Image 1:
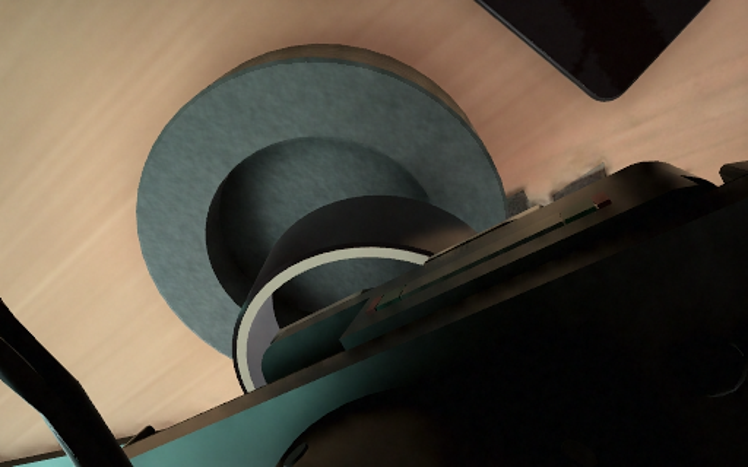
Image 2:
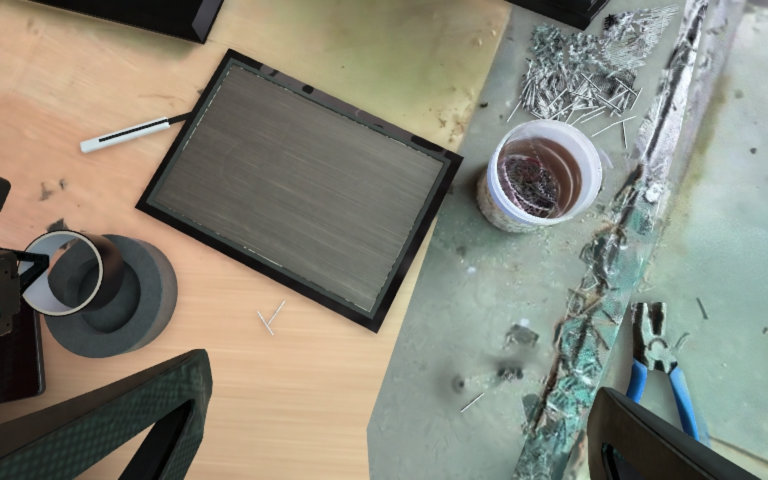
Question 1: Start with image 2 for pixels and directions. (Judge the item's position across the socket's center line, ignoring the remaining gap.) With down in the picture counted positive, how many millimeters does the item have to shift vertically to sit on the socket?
23 mm

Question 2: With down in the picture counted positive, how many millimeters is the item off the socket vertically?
-23 mm

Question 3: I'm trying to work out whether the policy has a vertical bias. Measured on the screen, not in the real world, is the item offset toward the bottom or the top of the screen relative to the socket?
Top

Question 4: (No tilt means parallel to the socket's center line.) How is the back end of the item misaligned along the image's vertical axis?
Tilted down

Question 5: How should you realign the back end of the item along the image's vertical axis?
Tilt it up

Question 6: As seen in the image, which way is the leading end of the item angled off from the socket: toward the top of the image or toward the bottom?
top

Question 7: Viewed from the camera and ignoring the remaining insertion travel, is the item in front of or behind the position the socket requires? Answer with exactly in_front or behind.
behind

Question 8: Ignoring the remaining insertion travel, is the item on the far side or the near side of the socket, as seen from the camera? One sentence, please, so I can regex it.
It is on the far side.

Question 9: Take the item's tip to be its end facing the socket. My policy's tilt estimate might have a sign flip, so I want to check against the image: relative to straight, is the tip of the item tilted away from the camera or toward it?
The tip is tilted away from the camera.

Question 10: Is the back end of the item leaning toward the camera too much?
Yes

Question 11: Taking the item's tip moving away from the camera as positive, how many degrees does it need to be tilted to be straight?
-2°
